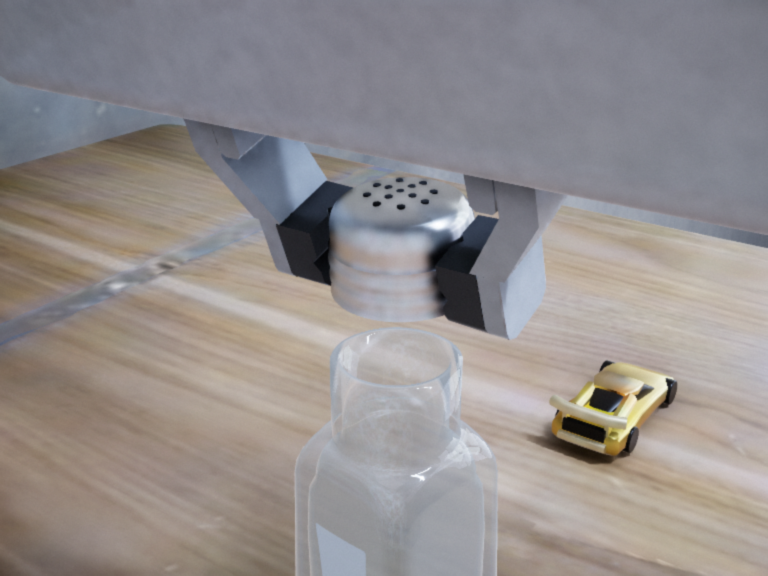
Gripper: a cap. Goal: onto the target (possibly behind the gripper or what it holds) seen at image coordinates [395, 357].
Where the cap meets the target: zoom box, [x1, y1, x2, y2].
[240, 130, 560, 450]
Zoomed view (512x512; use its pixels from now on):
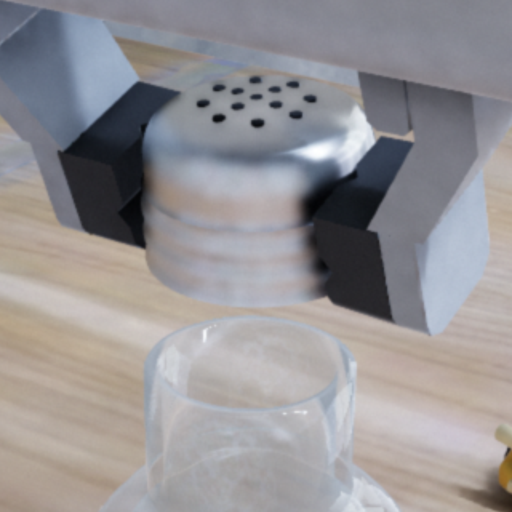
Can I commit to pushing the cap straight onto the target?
Not yet. Swing the cap's rear end 2° to the right and 4° away from the viewer, pivoting on its leading end. Shift the cap 2 mm to the left and 3 mm toward the viewer. Then push it straight on.
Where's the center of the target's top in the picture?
(249, 364)
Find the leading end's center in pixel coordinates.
(262, 246)
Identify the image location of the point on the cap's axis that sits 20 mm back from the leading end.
(257, 114)
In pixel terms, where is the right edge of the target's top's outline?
(356, 364)
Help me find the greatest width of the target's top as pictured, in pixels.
212 px
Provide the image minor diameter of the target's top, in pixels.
102 px
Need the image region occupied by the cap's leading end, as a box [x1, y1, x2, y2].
[145, 194, 380, 307]
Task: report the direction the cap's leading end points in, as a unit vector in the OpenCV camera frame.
[0.05, 0.88, 0.48]
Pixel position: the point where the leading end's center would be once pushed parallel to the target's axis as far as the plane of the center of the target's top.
(262, 352)
